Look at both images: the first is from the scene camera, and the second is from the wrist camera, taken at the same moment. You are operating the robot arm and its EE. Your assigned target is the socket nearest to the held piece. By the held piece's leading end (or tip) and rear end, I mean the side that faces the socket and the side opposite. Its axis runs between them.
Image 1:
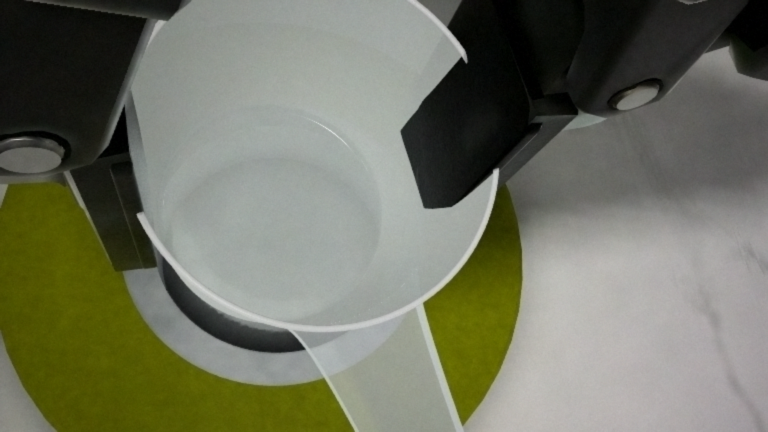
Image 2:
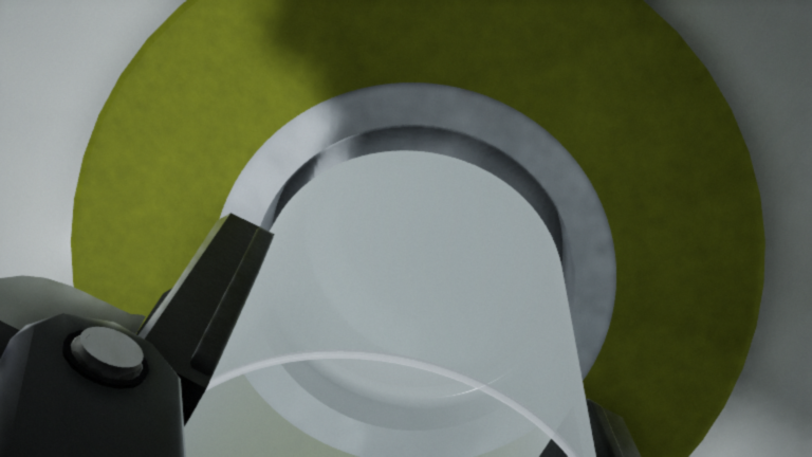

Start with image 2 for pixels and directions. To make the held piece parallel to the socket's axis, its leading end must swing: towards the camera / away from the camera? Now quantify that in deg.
12.2 degrees away
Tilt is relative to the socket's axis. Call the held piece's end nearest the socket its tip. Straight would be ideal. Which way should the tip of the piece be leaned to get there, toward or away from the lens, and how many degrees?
Away from the lens, 12.2°
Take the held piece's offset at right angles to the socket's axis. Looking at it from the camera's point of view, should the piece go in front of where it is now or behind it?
behind
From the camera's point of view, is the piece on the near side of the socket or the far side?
The near side.
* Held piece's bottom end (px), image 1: [274, 211]
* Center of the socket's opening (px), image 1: [280, 231]
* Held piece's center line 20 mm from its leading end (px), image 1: [290, 188]
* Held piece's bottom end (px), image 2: [411, 285]
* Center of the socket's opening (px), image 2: [412, 285]
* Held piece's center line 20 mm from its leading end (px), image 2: [396, 370]
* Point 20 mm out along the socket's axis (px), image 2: [406, 338]
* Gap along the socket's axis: 6 mm
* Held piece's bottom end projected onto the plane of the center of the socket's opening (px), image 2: [413, 271]
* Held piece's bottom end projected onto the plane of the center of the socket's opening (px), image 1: [273, 222]
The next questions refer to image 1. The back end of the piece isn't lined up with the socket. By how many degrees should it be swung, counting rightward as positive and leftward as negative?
-6.3°
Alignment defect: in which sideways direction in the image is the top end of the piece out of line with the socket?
Right
